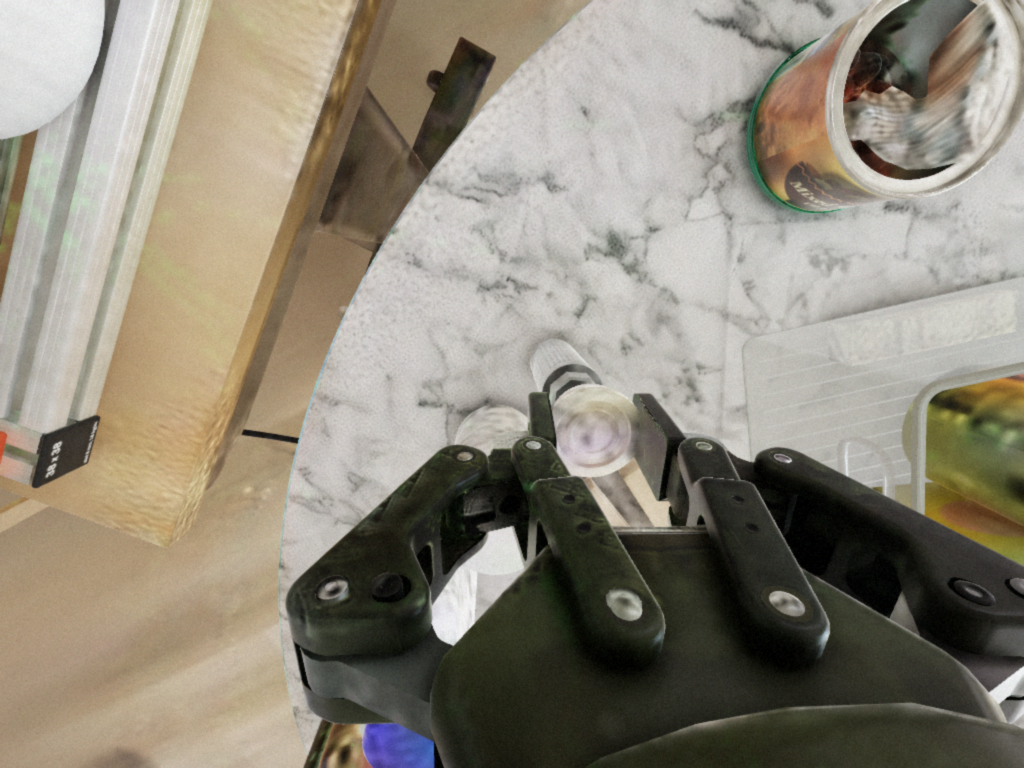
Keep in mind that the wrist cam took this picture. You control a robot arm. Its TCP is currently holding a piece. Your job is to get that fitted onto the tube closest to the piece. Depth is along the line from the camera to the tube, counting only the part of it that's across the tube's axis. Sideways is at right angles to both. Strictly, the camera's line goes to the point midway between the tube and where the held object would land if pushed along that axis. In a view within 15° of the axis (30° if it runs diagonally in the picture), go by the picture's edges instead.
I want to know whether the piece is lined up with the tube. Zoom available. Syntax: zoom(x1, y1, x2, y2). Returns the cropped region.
zoom(520, 350, 650, 480)
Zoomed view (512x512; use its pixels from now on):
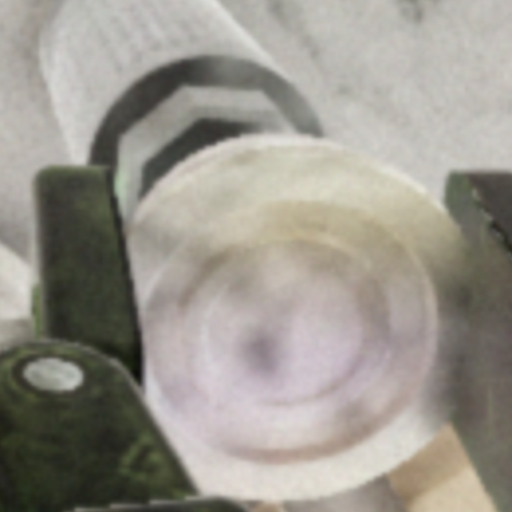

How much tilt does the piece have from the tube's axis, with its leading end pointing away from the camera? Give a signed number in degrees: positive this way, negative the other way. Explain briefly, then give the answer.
Leading end at [267, 269]
10 mm back along its center line: [282, 320]
If it were straight, that would be at [289, 305]
The difference has a component of 10.3 px away from the camera
At about 10.35 px/mm, that's 10.3 / 10.35 = 1.0 mm
Its rear end leans asin(1.0 / 10) = 6° that way, so its leading end points toward the camera
Answer: -6

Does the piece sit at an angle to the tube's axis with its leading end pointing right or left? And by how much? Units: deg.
right, 7°

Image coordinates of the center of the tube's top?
[226, 205]

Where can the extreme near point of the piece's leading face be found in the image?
[194, 151]

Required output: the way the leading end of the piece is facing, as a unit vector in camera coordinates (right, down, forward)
[0.02, -0.39, 0.92]

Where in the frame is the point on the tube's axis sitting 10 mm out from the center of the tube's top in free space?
[242, 233]

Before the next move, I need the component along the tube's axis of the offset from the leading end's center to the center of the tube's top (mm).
26.1 mm

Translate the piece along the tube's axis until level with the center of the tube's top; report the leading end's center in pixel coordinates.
[220, 191]

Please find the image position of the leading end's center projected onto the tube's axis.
[273, 285]
